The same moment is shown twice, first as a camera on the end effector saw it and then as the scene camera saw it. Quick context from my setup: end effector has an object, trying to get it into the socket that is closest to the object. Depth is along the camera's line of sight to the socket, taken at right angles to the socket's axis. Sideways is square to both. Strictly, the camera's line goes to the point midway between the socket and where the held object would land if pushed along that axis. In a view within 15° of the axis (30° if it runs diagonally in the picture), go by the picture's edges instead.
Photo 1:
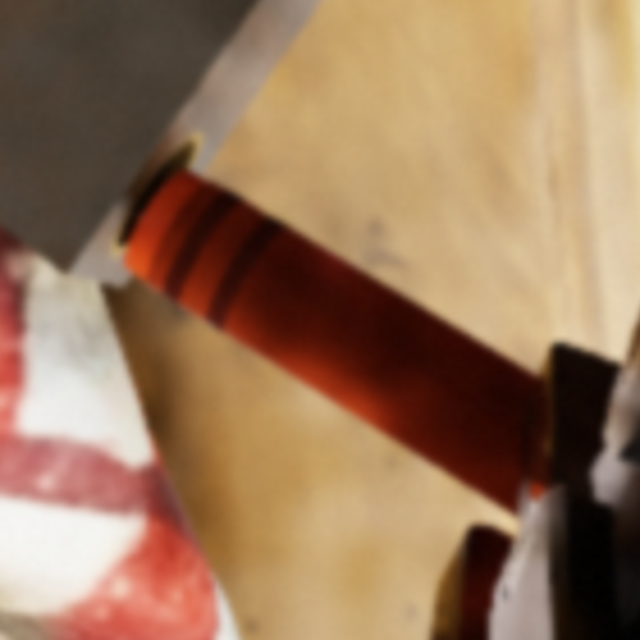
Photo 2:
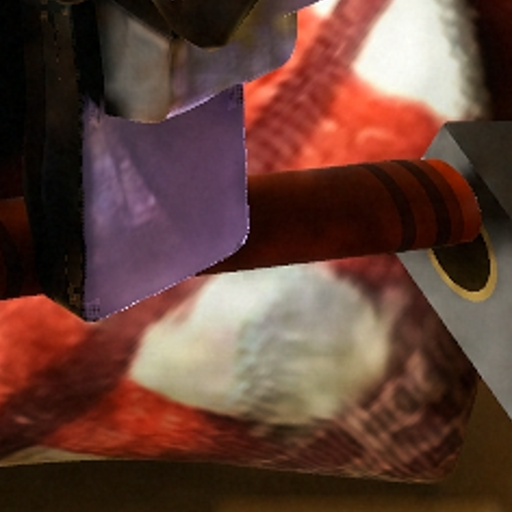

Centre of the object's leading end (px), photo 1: [153, 215]
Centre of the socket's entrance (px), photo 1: [157, 193]
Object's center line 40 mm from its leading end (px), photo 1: [498, 428]
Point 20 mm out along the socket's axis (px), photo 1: [309, 308]
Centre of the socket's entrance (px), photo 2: [457, 243]
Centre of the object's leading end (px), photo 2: [452, 199]
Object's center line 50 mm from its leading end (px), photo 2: [104, 237]
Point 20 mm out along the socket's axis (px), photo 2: [316, 247]
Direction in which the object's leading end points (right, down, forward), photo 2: [0.72, -0.09, 0.69]
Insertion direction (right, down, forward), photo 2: [0.77, -0.03, 0.64]
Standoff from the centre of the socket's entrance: 2.9 mm
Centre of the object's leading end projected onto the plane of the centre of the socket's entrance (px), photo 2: [473, 199]
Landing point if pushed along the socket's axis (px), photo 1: [131, 199]
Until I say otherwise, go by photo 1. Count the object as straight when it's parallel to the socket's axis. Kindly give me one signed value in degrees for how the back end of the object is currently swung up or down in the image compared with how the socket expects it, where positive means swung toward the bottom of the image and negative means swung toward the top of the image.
-5°
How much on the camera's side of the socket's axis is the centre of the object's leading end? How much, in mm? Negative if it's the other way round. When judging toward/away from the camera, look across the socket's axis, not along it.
5.2
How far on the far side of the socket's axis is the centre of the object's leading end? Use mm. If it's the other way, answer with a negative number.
-5.2
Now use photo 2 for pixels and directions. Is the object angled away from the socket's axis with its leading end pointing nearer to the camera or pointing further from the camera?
Further
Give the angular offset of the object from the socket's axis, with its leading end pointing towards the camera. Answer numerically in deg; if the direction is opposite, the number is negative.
-4
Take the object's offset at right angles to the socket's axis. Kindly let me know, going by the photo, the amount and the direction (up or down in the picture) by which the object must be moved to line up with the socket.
Down, 4.8 mm
